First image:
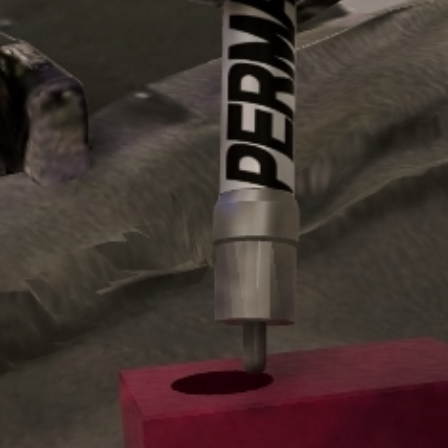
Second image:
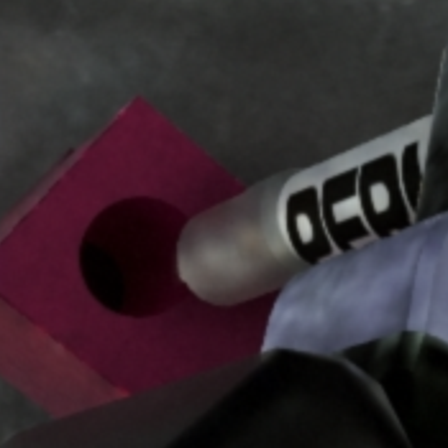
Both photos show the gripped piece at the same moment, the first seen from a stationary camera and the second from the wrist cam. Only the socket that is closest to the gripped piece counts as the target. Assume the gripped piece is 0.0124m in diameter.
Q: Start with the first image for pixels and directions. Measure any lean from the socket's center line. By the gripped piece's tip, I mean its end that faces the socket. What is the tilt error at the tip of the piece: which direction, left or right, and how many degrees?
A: Left, 5°
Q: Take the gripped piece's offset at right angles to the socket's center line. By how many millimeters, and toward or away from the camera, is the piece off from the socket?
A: 2.7 mm away from the camera.
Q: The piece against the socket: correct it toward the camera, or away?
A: toward the camera
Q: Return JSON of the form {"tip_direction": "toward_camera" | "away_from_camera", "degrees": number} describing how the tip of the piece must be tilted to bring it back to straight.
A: {"tip_direction": "away_from_camera", "degrees": 16}
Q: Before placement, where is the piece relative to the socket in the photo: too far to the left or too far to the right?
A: It's too far to the right.
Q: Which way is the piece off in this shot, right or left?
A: It's off to the right.
